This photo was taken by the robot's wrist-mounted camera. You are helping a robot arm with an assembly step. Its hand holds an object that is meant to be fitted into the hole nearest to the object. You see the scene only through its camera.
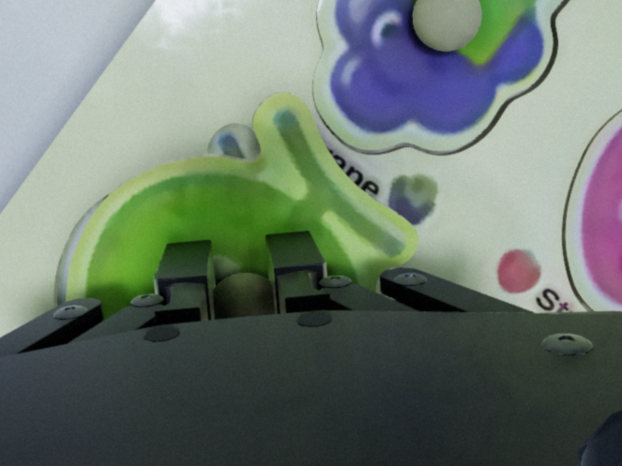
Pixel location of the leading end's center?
[243, 273]
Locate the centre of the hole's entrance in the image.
[204, 280]
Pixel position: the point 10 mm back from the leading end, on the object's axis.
[244, 289]
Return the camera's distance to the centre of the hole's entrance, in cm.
16.6 cm
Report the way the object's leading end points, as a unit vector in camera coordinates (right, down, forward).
[-0.06, -0.20, 0.98]
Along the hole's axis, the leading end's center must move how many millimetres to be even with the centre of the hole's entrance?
Hard to tell when looking along the axis: about 18 to 36 mm. A side view would settle it.
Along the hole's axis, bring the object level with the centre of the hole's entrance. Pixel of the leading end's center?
[239, 243]
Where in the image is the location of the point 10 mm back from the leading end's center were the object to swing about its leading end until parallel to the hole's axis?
[245, 288]
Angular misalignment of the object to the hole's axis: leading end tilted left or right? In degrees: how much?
0°
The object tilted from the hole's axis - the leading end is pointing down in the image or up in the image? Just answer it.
up
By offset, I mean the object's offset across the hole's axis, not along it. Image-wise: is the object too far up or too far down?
Too far up
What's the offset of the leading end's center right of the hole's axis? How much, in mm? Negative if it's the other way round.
7.2
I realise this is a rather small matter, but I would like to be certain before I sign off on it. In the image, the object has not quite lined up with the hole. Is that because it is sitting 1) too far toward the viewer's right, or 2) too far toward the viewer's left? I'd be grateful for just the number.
1
